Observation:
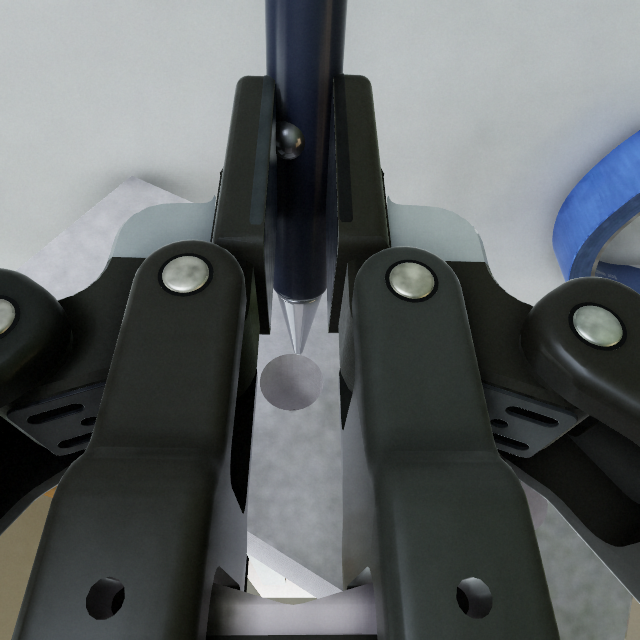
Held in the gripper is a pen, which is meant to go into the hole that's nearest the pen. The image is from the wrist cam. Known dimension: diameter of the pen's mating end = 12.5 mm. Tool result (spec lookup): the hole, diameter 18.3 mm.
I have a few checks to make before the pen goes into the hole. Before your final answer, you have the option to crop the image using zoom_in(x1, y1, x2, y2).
zoom_in(120, 170, 450, 500)
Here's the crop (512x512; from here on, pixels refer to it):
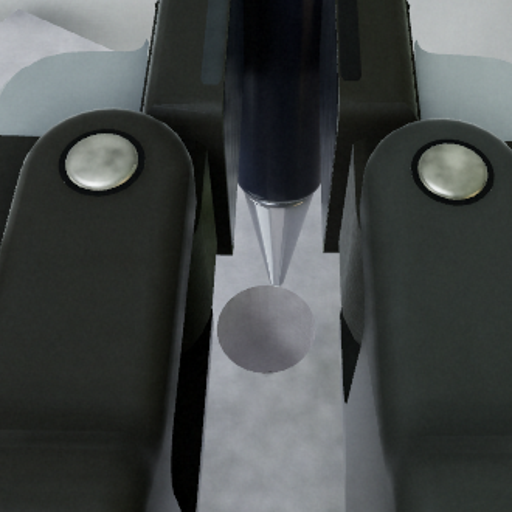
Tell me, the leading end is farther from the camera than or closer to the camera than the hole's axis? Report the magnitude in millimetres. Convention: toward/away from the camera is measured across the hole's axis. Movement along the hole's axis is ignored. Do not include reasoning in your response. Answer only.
closer, 4.3 mm
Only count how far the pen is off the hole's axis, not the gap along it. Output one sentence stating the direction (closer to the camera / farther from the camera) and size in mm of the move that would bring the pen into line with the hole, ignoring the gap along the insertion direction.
Move it 4.3 mm farther from the camera.
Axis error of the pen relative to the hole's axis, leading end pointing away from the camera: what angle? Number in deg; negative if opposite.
-16
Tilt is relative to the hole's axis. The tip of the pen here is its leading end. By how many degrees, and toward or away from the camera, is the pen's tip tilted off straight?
16 degrees, toward the camera.
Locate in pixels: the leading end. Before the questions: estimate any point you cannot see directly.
[276, 283]
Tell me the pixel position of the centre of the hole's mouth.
[266, 327]
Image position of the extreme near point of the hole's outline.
[266, 373]
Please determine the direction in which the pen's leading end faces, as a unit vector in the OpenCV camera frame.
[-0.04, 0.77, 0.63]
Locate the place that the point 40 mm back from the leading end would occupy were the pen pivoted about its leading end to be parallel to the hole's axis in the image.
[276, 102]
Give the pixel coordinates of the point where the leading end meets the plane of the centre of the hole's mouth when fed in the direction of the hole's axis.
[276, 348]
